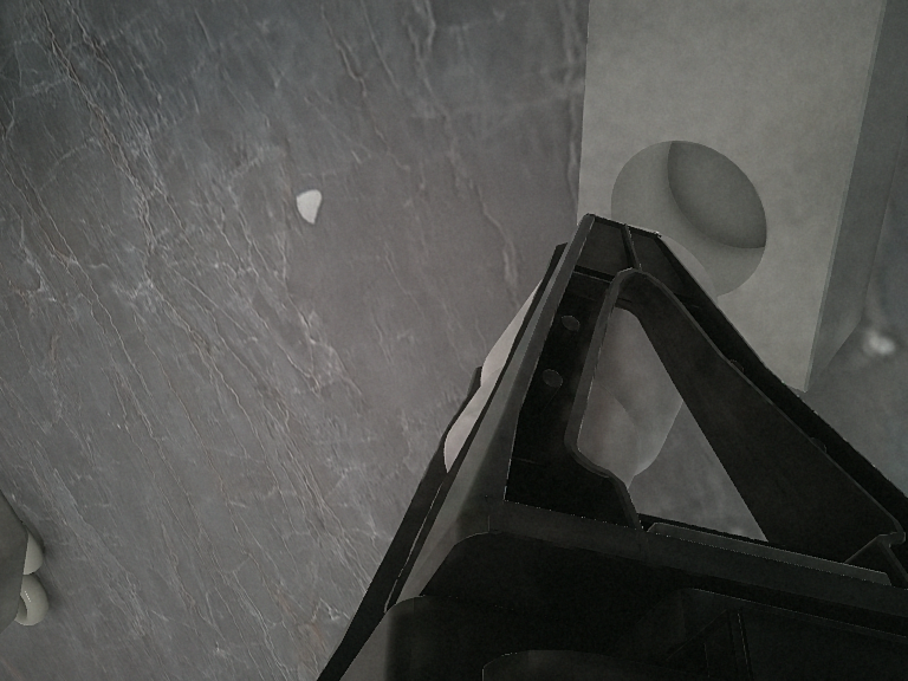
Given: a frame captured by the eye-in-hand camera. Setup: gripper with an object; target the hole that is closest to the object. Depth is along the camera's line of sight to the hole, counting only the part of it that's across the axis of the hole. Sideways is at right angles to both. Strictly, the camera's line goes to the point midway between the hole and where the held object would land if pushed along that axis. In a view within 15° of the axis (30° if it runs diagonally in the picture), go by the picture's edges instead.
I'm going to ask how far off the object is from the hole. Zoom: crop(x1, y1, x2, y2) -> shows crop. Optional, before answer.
crop(440, 90, 890, 540)
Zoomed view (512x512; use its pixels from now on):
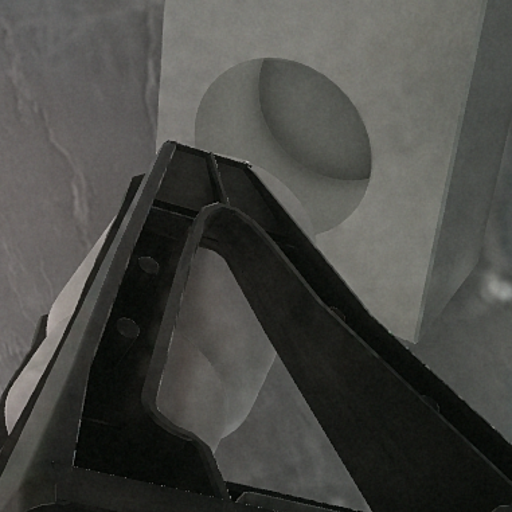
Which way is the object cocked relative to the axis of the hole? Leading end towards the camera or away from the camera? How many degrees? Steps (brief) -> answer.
Leading end at (223, 232)
10 mm back along its center line: (202, 267)
If it were straight, that would be at (192, 260)
The difference has a component of 2.0 px towards the camera
At about 5.24 px/mm, that's 2.0 / 5.24 = 0.4 mm
Its rear end leans asin(0.4 / 10) = 2° that way, so its leading end points away from the camera
Answer: Away, 2 degrees
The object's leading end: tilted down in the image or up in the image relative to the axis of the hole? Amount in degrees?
Up, 11 degrees
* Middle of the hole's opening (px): (279, 150)
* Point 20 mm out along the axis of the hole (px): (224, 196)
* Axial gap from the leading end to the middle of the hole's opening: 26.1 mm
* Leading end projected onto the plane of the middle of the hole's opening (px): (295, 167)
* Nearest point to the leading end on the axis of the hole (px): (205, 212)
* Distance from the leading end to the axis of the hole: 4.1 mm
